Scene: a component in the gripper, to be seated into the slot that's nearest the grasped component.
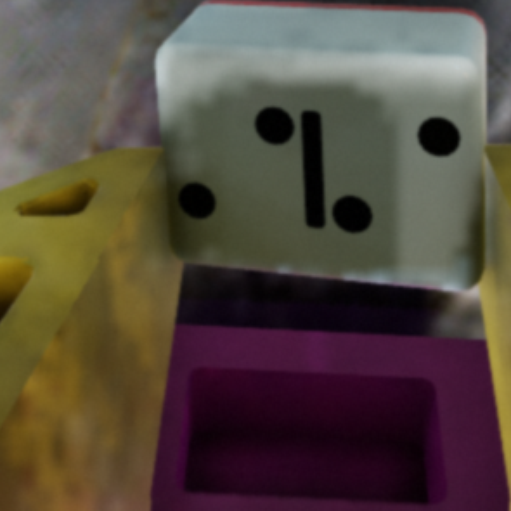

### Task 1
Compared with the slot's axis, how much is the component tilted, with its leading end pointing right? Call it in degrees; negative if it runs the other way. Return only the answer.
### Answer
+7

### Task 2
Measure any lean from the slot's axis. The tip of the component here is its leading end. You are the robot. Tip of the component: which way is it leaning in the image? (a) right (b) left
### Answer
a

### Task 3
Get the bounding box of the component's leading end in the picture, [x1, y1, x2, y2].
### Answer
[166, 190, 485, 300]

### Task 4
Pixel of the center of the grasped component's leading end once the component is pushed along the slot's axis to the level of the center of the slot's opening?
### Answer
(312, 447)

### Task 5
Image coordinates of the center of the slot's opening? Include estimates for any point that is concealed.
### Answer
(311, 431)

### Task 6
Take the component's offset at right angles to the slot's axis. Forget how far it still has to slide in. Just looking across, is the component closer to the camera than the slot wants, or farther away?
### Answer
closer

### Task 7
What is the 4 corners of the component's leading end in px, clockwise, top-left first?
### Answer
(210, 190), (485, 214), (482, 300), (166, 267)

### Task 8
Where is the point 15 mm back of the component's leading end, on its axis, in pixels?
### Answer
(326, 93)

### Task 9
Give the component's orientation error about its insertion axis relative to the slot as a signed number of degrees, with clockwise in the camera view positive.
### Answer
12°

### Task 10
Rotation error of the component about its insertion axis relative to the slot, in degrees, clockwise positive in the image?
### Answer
+12

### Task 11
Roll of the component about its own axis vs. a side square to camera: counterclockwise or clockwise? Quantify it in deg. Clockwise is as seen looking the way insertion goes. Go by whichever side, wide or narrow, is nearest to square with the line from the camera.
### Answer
12° clockwise

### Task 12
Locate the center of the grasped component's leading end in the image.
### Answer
(331, 239)

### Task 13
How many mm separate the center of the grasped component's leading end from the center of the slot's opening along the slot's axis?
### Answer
34.1 mm

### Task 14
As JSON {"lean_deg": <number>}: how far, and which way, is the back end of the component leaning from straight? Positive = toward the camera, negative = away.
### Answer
{"lean_deg": -17}

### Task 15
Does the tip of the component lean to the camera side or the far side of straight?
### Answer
It leans to the camera side, by 17°.

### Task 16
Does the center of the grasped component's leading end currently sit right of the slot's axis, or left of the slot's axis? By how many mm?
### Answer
0.3 mm right

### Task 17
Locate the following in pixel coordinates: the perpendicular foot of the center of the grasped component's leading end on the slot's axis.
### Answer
(330, 224)

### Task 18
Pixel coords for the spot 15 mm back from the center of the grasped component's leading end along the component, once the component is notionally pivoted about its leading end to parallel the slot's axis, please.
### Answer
(342, 123)

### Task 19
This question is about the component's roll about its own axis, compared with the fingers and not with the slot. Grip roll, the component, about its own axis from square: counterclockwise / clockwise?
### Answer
Clockwise

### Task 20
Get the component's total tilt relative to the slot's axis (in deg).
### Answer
18
